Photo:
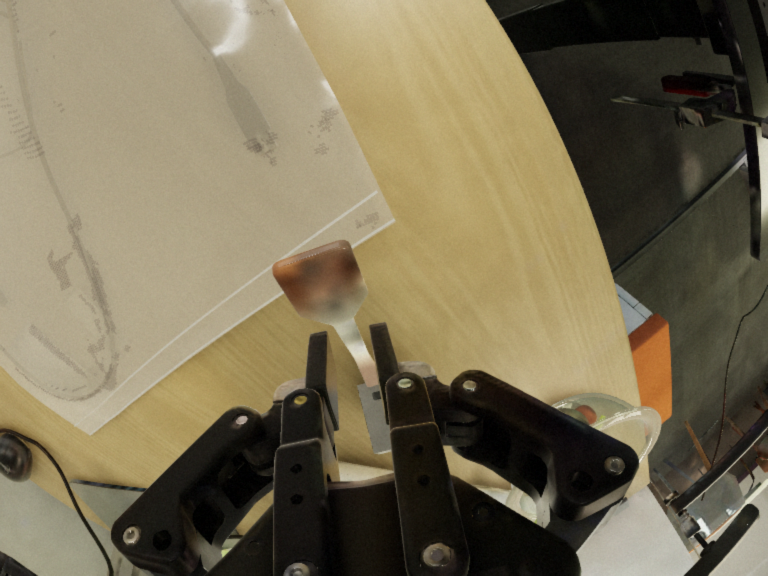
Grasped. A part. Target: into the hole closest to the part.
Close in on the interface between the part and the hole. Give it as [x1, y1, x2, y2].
[340, 340, 440, 440]
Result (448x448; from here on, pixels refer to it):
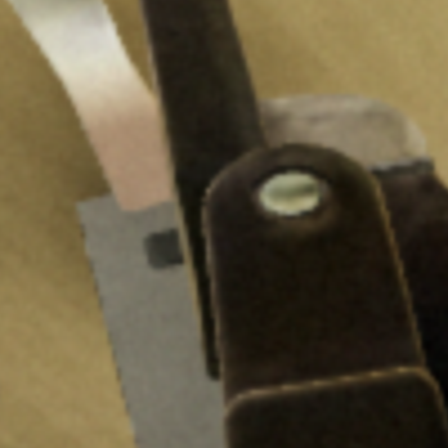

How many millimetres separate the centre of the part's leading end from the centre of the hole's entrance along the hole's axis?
Can't tell exactly from nearly end-on: roughly 13 to 40 mm. A look from the side would settle it.

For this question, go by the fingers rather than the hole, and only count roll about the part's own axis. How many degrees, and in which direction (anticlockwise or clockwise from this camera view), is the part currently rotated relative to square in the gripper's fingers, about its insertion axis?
8°, anticlockwise

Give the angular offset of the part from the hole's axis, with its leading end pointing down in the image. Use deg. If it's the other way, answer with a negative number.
1
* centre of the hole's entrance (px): (191, 242)
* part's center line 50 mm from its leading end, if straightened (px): (103, 102)

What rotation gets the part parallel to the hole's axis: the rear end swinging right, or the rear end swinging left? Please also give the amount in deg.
0°
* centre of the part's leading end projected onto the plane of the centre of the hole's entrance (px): (187, 230)

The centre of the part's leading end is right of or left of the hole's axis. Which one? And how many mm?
left, 0.7 mm
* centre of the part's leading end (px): (162, 192)

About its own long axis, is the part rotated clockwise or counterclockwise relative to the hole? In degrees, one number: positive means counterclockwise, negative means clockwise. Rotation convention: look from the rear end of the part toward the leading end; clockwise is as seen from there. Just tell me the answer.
4
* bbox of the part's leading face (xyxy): [123, 172, 200, 212]
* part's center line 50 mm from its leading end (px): (106, 92)
